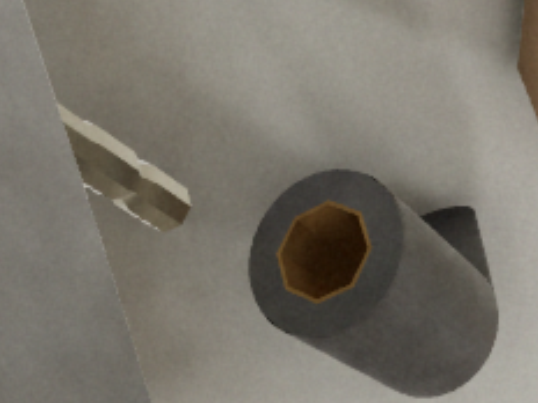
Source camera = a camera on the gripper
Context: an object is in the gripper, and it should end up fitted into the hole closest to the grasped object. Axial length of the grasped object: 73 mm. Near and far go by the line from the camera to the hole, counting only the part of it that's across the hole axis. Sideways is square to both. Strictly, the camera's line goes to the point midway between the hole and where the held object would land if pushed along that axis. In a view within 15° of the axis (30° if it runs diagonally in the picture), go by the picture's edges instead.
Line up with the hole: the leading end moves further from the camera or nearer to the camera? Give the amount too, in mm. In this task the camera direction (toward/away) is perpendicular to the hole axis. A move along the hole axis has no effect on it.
nearer, 13.0 mm
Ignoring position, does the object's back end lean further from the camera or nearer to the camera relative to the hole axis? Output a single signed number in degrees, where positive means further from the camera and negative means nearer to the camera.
-4
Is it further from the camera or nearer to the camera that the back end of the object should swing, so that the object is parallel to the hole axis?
further
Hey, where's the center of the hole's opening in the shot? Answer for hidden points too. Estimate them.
(323, 251)
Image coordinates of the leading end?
(168, 207)
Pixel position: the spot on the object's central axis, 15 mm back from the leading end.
(100, 162)
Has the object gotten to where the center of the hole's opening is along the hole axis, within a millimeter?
no
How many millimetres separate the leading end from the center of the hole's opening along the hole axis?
14.3 mm
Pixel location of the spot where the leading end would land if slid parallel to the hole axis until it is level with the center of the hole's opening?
(229, 244)
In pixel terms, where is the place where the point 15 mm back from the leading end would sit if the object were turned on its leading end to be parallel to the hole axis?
(93, 161)
